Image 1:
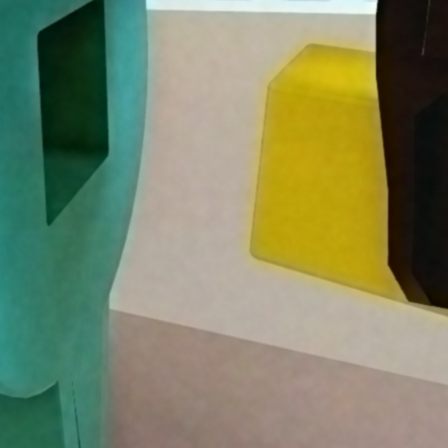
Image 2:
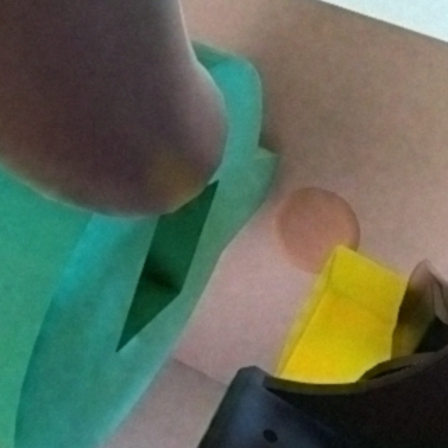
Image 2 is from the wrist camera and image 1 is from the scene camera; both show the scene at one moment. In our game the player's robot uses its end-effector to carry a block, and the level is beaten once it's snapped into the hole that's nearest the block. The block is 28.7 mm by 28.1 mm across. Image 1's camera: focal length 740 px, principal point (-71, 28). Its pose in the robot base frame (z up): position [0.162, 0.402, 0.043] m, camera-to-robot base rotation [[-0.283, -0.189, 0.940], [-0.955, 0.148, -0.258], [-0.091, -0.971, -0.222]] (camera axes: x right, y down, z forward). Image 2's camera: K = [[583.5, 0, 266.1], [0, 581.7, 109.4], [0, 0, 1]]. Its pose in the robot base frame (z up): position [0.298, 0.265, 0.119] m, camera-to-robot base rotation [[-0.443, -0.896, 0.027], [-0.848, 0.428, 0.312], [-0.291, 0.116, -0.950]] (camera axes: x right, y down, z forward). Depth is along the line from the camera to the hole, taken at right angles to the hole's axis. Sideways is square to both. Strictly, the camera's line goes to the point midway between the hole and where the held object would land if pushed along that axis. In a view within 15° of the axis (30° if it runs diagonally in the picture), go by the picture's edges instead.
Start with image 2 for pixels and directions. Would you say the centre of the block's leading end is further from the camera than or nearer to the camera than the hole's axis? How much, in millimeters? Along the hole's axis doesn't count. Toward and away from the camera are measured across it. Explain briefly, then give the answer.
Image 2: leading end at (304, 313), hole at (172, 258)
Image 1: leading end at (278, 142), hole at (77, 101)
Let g be the gap along the axis, d the offset away from image 2's camera, and s the offset downward in image 2
s ≈ -1.9 mm
In image 2 it looks 33.2 mm out along the axis: 0.96 g + 0.27 d = 33.2
In image 1 it looks 3.6 mm across the axis (down is positive): 0.99 d - 0.16 s = 3.6
Solving: g = 33.6 mm, d = 3.3 mm
Answer: Further, 3.3 mm

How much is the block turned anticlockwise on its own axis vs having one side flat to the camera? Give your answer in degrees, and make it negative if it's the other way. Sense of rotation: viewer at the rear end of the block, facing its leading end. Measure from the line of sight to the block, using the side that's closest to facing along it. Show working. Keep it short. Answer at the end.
Across its leading end, its midline runs from (278, 363) to (332, 261)
Square to the camera, that would run from (275, 372) to (332, 257)
So it's rolled about 26° anticlockwise
Answer: +26

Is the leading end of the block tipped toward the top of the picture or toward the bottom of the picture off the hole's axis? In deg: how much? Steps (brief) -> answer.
Leading end at (304, 313)
10 mm back along its center line: (343, 335)
If it were straight, that would be at (345, 332)
The difference has a component of 2.6 px toward the bottom of the picture
At about 4.55 px/mm, that's 2.6 / 4.55 = 0.6 mm
Its rear end leans asin(0.6 / 10) = 3° that way, so its leading end points toward the top of the picture
Answer: Up, 3°

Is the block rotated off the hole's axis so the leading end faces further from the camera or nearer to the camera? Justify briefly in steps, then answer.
If it were straight, the block would be seen about 88° from end-on
It's seen about 94° from end-on
Its rear end leans 94 - 88 = 6° further from the camera, so its leading end points nearer to the camera
Answer: Nearer

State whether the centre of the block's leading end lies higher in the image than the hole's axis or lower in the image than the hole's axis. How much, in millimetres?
Higher, 1.9 mm

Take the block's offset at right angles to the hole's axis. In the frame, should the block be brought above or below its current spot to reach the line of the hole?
Below
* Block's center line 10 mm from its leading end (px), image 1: (348, 157)
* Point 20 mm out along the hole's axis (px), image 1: (191, 112)
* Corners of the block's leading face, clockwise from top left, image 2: (337, 241), (326, 286), (266, 397), (288, 334)
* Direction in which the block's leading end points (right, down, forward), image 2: [-0.88, -0.45, 0.13]
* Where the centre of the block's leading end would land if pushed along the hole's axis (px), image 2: (179, 252)
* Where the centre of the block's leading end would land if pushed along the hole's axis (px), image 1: (78, 121)

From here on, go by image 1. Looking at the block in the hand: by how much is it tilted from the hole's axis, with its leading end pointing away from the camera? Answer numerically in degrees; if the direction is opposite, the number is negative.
+4

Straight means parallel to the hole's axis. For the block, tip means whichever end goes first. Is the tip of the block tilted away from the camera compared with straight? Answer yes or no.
yes
